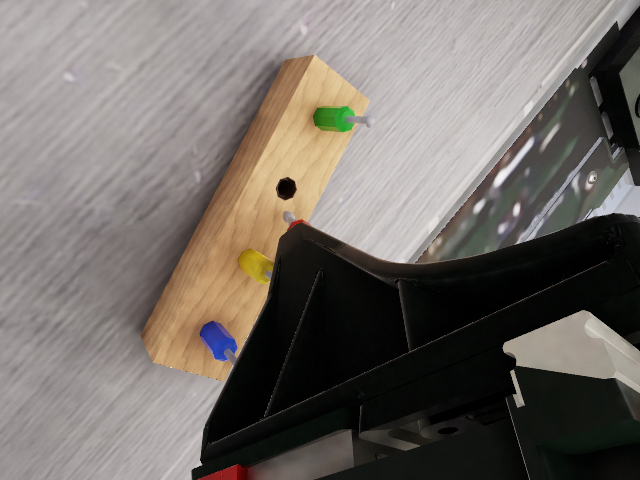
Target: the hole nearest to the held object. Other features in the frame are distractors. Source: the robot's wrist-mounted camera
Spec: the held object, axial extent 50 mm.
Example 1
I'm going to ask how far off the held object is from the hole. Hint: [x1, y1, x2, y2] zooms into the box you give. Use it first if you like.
[230, 160, 340, 270]
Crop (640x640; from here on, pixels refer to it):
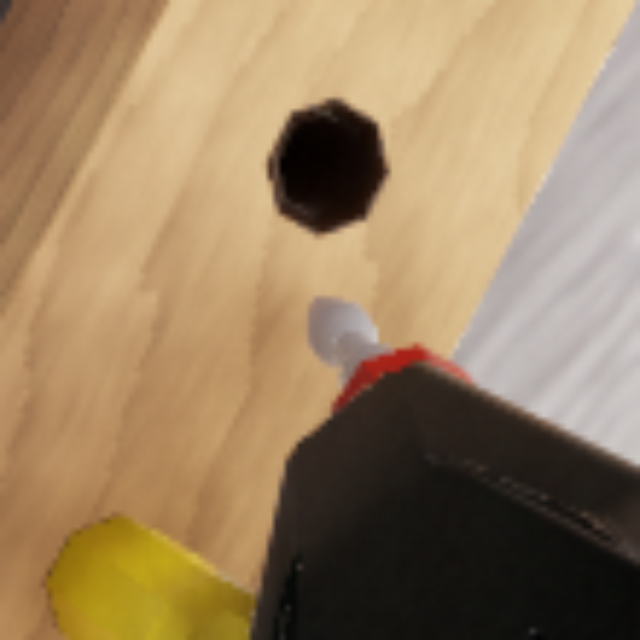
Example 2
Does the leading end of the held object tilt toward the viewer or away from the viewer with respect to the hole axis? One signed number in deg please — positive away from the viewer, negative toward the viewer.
3.6
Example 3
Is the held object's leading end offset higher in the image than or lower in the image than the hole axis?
lower
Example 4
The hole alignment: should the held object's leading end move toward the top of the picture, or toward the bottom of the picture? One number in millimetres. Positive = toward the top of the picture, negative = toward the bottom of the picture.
9
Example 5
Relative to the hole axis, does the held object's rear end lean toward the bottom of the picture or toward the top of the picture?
down
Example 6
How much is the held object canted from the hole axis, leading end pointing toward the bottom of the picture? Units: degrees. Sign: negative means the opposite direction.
-14.0
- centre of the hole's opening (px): [327, 167]
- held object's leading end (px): [319, 306]
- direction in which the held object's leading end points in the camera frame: [-0.36, -0.44, 0.82]
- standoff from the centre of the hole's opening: 2 mm
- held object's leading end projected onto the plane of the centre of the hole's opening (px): [304, 299]
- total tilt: 14.4°
